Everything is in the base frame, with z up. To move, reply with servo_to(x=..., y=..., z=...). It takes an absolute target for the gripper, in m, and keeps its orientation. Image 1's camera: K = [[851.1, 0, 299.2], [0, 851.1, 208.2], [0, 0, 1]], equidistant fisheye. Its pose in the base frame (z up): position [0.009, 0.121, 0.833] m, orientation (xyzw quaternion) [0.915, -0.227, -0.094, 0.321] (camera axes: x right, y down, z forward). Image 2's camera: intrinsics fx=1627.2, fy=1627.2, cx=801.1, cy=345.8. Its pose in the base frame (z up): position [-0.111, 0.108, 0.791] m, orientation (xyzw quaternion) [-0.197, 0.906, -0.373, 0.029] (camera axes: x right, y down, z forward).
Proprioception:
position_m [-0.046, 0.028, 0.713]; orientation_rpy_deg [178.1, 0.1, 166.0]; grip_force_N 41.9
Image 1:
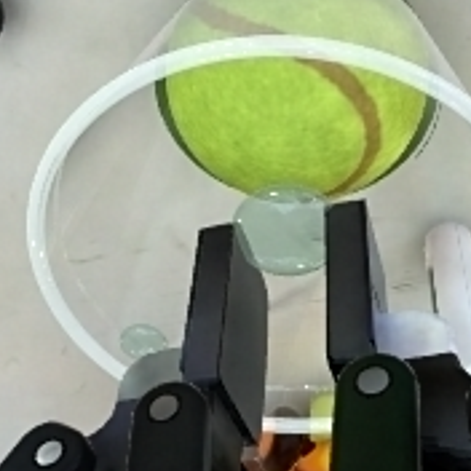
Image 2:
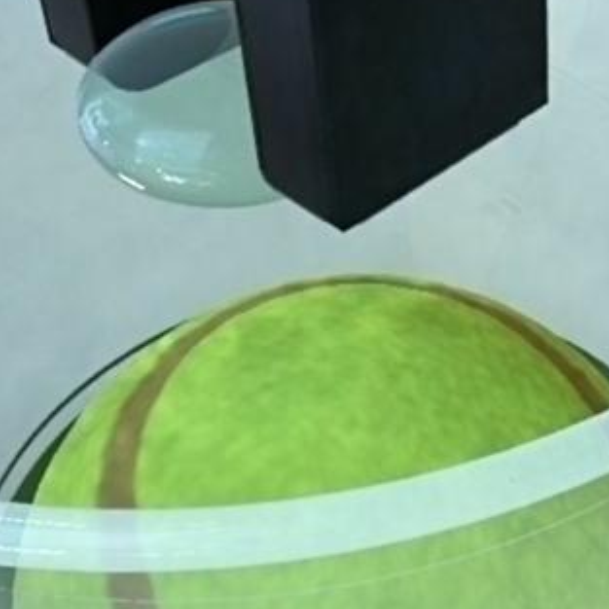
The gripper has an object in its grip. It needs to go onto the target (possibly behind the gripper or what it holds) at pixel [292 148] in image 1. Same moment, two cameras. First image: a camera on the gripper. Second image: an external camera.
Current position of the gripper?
[-0.046, 0.028, 0.713]
